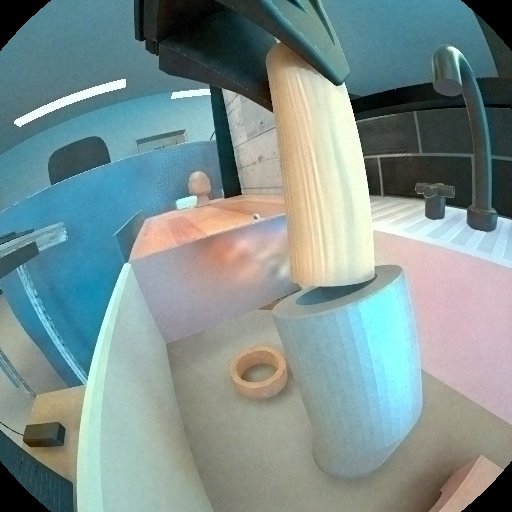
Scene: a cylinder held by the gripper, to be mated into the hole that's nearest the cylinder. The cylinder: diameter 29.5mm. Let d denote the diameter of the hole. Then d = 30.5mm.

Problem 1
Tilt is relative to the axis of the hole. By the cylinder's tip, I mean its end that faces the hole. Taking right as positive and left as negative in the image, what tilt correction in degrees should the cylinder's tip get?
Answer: 16°

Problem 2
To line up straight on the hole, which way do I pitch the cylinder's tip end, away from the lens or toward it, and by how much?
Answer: Toward the lens, 3°
